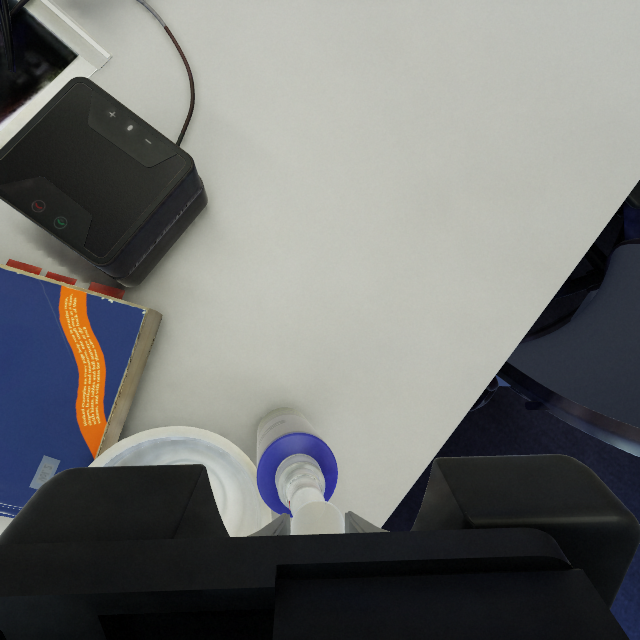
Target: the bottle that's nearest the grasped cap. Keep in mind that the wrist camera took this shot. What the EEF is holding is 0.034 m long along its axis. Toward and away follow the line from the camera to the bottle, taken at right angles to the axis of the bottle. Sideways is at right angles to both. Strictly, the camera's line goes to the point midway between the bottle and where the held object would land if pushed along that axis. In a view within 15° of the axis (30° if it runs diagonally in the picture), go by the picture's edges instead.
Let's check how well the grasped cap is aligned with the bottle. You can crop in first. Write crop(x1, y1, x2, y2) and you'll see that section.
crop(240, 440, 380, 580)
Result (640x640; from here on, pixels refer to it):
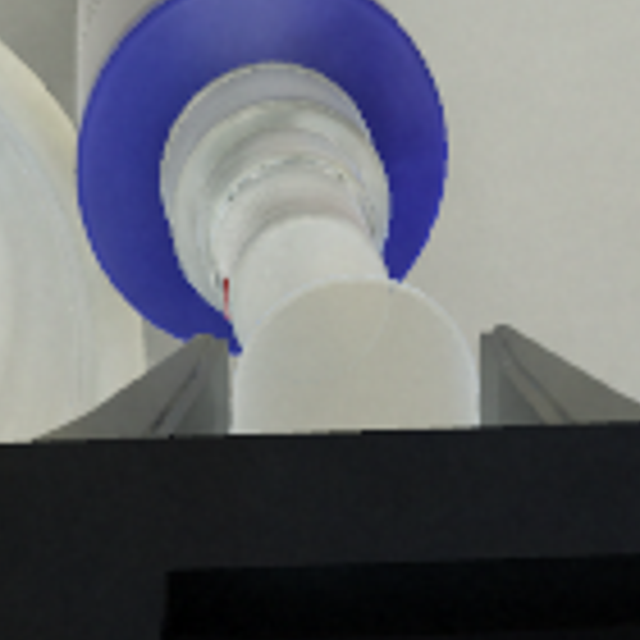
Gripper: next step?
Swing the grasped cap's back end 10.3° to the right and 3.9° nearer to the camera, pivoting on its leading end. Move the grasped cap 1.9 mm further from the camera. Then guide it straight on.
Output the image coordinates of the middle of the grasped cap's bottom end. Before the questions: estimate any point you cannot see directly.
(355, 394)
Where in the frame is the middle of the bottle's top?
(311, 300)
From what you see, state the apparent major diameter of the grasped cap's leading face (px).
246 px
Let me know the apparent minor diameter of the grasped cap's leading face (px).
241 px
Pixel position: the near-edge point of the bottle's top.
(282, 222)
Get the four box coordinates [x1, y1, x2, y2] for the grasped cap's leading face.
[232, 273, 478, 516]
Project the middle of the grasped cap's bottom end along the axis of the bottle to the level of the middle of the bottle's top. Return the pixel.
(313, 280)
